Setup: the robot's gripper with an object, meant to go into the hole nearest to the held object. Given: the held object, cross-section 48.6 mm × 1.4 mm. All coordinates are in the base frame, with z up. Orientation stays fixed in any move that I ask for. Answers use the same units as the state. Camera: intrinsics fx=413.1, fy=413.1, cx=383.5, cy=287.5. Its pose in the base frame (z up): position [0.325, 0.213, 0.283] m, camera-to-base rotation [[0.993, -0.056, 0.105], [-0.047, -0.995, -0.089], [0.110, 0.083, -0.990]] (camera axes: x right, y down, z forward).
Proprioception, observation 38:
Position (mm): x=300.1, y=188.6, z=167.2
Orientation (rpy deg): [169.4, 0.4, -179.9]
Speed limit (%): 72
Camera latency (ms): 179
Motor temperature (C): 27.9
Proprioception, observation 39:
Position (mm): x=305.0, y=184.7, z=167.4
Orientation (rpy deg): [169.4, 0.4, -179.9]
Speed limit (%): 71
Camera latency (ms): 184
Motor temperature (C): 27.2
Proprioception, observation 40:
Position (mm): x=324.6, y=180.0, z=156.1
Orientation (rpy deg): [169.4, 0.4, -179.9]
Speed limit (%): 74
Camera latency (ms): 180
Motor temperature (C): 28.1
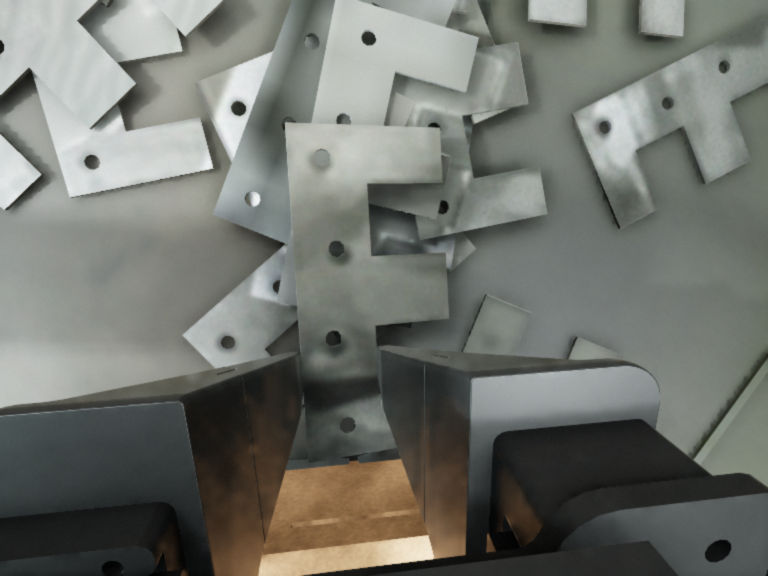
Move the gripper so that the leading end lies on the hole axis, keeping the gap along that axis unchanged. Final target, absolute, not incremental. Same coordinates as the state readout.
x=319.5, y=180.0, z=162.4
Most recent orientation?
[169.4, 0.4, -179.9]
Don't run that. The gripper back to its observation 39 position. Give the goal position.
x=305.0, y=184.7, z=167.4
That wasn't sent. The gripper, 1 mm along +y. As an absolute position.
x=324.6, y=181.0, z=156.1
